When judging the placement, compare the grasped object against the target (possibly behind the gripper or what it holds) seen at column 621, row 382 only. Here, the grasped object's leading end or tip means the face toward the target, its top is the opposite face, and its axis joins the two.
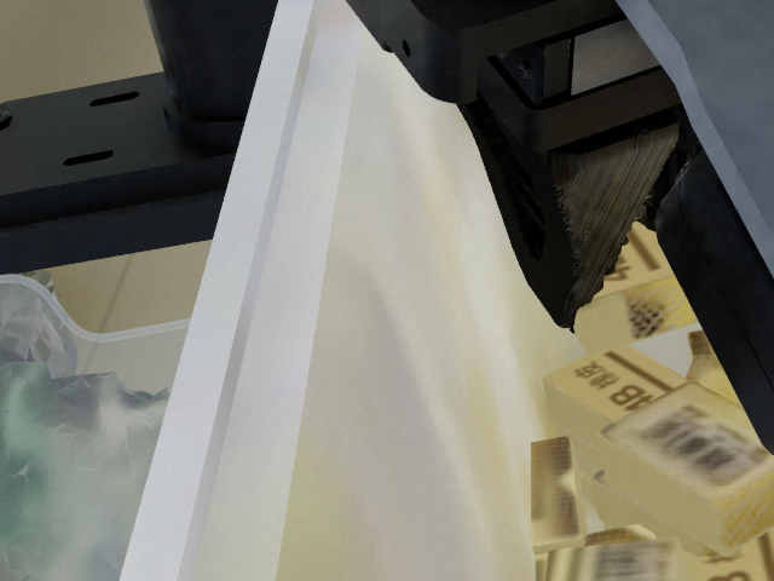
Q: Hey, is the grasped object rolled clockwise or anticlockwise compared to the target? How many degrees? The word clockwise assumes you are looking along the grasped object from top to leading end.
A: clockwise, 18.2 deg
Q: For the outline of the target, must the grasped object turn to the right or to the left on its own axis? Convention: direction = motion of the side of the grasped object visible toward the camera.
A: right
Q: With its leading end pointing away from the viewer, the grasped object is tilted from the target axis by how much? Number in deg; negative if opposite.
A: 0.8
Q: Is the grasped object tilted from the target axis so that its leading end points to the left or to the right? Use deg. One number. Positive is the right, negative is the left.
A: 0.1
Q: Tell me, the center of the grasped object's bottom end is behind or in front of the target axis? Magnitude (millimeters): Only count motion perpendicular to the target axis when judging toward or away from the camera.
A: behind, 2.9 mm
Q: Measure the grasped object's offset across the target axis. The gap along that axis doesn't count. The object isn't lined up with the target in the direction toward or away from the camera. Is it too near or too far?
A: Too far
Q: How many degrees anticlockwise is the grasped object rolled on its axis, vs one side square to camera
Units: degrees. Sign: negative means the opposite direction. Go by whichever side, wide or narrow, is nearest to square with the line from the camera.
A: 11.6
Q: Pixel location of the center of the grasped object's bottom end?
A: (618, 300)
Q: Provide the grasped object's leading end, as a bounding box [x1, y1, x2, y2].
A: [538, 244, 703, 359]
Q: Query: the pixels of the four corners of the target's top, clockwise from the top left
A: (538, 377), (618, 335), (708, 388), (625, 433)
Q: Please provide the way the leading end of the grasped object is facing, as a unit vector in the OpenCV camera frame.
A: [0.23, 0.85, 0.48]
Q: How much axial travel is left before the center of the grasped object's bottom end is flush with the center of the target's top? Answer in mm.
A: 15.5 mm
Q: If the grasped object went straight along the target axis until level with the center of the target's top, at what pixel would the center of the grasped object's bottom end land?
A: (632, 372)
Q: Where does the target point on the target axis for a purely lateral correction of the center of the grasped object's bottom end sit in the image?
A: (606, 310)
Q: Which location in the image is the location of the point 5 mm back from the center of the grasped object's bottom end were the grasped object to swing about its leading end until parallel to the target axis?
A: (613, 276)
